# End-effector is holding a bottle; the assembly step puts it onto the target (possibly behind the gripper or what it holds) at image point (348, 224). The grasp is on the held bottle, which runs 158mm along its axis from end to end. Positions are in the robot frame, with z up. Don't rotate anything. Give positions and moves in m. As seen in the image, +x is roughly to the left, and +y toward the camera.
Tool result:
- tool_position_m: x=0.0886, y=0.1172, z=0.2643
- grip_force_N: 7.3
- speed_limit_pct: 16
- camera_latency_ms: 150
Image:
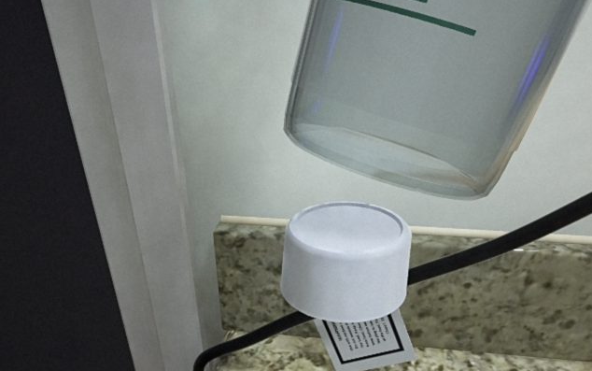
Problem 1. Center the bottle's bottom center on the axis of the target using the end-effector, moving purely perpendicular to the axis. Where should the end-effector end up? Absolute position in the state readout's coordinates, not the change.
x=0.0969, y=0.1220, z=0.2643
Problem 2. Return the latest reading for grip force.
7.3 N
